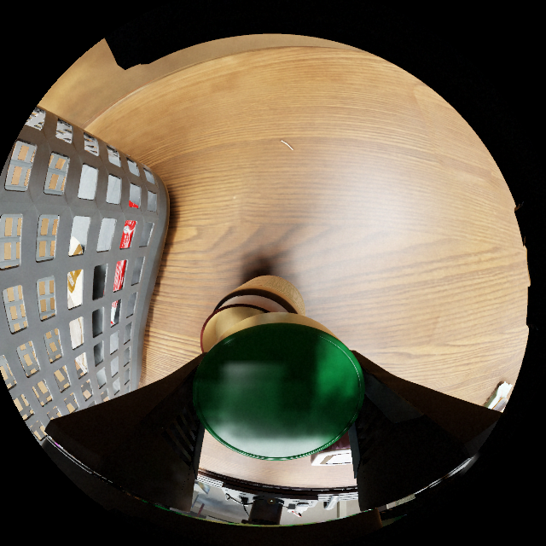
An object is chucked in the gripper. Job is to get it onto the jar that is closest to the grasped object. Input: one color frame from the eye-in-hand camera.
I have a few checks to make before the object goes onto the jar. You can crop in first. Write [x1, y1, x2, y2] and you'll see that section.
[140, 150, 440, 450]
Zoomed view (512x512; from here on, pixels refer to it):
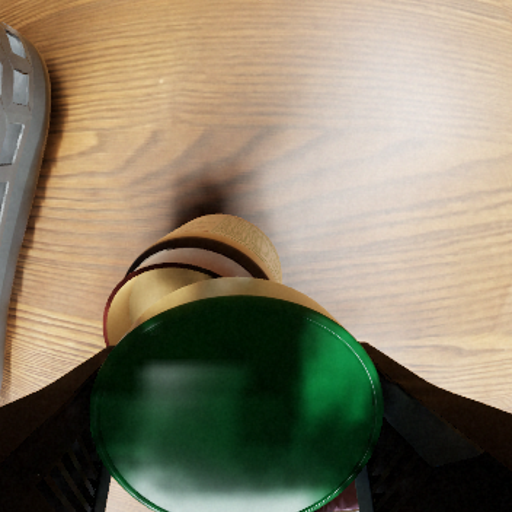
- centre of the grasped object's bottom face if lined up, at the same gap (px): [159, 385]
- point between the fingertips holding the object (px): [234, 368]
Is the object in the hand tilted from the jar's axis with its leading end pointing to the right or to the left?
left
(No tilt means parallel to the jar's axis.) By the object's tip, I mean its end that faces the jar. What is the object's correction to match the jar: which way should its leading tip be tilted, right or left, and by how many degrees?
Right, 5 degrees
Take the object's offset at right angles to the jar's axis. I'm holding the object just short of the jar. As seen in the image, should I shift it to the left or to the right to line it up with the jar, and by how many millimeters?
To the left, 21 mm
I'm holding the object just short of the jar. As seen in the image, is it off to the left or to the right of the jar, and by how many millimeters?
To the right, 21 mm
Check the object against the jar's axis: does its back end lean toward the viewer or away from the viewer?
toward
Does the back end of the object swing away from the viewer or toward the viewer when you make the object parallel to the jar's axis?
away
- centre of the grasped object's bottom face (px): [235, 397]
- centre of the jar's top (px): [181, 346]
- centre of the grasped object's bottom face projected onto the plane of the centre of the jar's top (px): [244, 354]
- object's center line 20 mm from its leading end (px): [238, 440]
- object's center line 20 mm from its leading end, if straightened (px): [223, 451]
